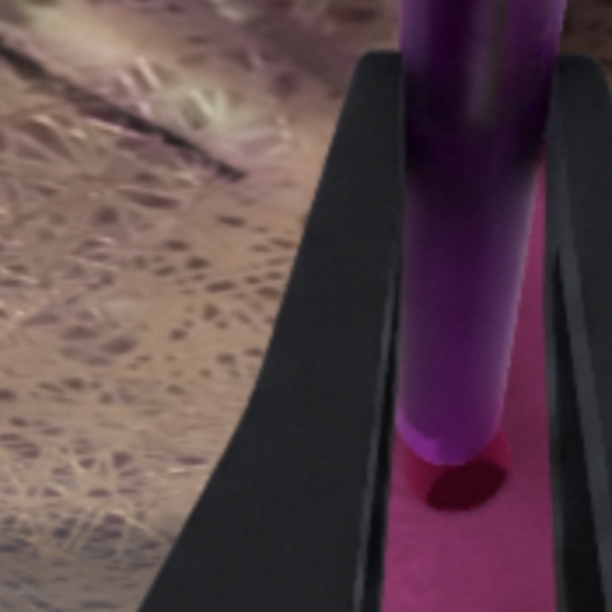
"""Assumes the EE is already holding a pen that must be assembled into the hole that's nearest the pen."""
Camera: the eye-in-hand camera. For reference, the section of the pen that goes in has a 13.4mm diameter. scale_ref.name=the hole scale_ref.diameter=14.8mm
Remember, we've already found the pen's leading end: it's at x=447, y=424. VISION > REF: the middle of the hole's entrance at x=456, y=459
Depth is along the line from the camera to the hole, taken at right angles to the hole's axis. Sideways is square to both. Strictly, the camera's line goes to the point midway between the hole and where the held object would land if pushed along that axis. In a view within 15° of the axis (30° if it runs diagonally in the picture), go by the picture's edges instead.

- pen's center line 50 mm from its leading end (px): x=464, y=218
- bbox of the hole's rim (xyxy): [403, 408, 510, 512]
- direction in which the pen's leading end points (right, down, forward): [-0.10, 0.56, 0.82]
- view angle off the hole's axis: 24°
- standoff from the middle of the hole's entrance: 11.4 mm

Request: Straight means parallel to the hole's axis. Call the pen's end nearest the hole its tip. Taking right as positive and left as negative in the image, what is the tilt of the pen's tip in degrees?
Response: -9°

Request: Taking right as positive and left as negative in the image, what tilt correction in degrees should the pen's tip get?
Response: 9°

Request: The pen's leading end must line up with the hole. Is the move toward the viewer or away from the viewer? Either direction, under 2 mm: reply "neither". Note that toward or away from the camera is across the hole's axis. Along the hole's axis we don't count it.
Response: neither

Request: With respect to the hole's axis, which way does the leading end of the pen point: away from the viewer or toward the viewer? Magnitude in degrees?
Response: away, 4°

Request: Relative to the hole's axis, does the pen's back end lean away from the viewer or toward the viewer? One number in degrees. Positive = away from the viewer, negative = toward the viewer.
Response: -4
